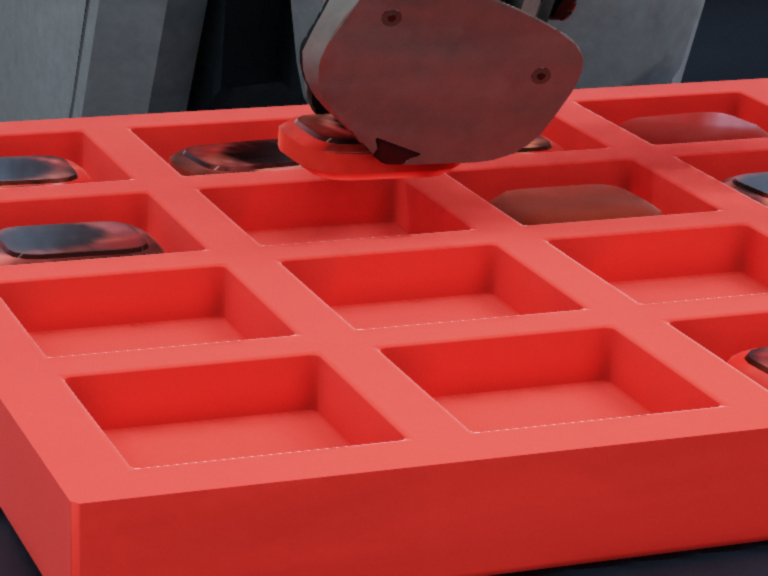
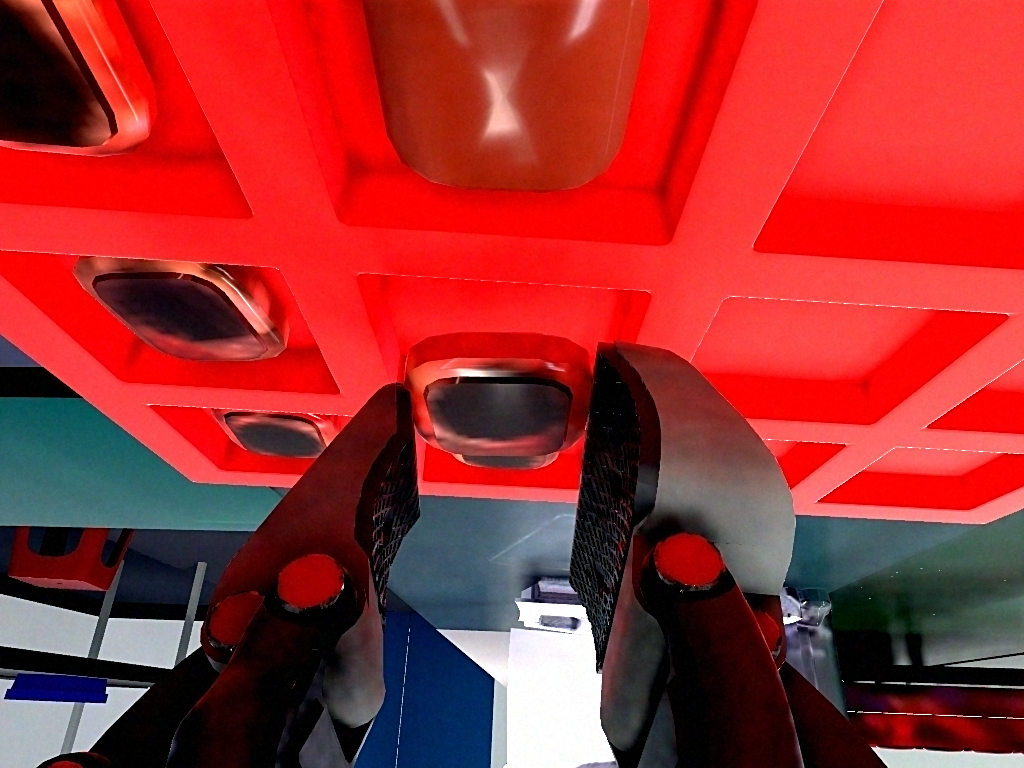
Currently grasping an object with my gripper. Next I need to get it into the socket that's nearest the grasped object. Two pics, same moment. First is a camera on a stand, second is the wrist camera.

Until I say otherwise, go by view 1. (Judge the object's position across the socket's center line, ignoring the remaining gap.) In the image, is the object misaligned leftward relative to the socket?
No
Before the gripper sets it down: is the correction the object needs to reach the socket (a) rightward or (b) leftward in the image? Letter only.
b
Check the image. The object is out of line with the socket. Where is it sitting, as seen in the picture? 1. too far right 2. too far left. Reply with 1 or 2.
1
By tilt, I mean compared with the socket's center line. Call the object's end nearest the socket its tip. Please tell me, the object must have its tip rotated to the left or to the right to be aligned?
To the right.
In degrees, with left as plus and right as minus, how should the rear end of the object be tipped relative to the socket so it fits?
+2°
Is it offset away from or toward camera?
Away
